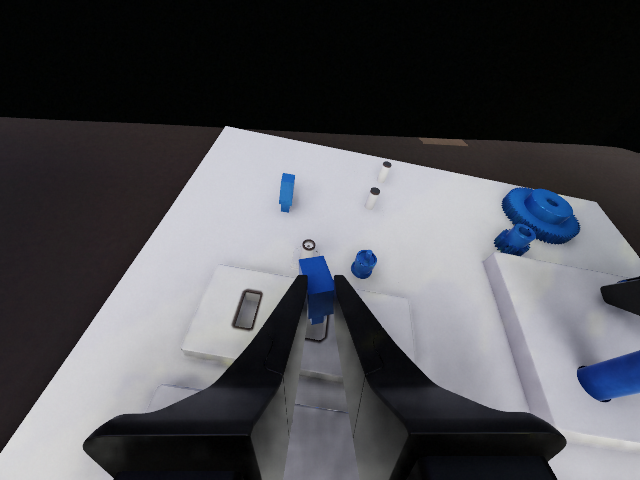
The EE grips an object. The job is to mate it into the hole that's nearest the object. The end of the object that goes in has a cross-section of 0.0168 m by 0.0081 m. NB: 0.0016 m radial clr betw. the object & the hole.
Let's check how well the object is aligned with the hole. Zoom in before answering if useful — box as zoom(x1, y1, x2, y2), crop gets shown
zoom(240, 260, 350, 370)
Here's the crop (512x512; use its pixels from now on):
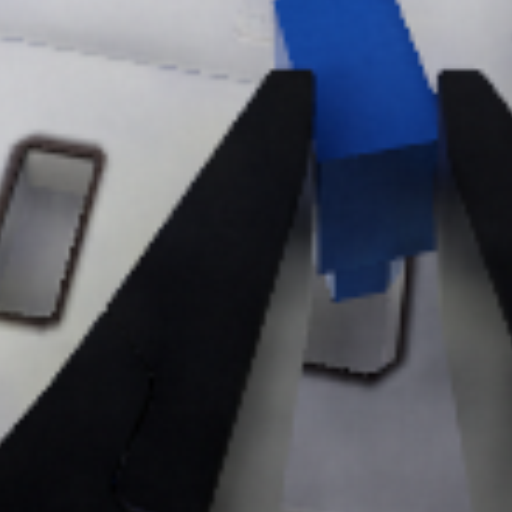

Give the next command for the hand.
Swing the object's top 9.7° right and 7.6° toward the camera, pivoting on its bottom. Twist it 19.9° clockwise, as seen from its top. Move the object 2.4 mm right. Then push it straight in.

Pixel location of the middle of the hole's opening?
(355, 283)

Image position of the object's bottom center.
(351, 228)

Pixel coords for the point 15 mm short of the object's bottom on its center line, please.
(353, 139)

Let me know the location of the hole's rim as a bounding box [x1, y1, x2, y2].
[297, 199, 407, 371]

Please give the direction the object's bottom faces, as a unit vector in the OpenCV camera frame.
[-0.03, 0.76, 0.65]

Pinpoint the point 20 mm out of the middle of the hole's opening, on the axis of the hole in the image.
(383, 207)

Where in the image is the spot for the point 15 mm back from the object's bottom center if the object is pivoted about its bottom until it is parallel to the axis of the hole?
(372, 162)

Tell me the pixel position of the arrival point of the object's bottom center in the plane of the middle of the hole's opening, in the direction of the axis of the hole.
(334, 280)

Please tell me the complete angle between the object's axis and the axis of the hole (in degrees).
12.3°
